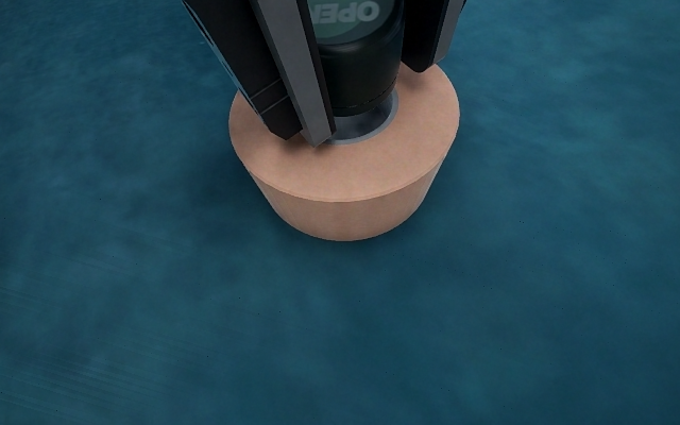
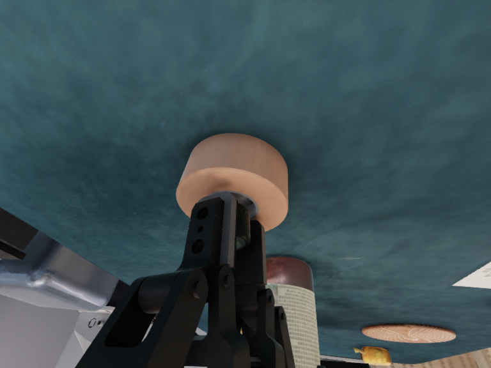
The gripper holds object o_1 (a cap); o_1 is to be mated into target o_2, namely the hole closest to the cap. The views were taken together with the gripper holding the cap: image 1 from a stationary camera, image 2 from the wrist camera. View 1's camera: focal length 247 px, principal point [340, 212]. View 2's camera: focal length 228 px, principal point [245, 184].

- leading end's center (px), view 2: [224, 213]
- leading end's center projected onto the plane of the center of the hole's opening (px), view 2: [226, 205]

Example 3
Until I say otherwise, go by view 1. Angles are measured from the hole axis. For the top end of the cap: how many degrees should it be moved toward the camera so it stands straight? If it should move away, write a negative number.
-8°
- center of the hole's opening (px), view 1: [341, 100]
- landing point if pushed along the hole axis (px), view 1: [346, 93]
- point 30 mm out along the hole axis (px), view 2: [222, 253]

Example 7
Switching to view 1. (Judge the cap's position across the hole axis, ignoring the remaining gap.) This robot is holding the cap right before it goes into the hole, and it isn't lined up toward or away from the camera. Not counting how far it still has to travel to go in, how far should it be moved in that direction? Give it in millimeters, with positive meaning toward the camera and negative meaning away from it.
+3.1 mm

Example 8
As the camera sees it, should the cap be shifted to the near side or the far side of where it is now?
the near side

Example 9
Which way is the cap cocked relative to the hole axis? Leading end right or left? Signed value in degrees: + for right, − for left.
3

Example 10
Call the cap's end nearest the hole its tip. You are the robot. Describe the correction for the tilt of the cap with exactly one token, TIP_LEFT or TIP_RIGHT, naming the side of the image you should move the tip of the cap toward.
TIP_LEFT
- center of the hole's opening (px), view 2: [231, 207]
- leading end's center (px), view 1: [345, 75]

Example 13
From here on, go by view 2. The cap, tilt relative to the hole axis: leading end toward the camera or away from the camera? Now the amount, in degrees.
toward, 3°

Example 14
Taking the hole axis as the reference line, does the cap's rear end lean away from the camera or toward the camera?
away

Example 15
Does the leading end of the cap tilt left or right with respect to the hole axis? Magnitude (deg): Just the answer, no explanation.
left, 8°
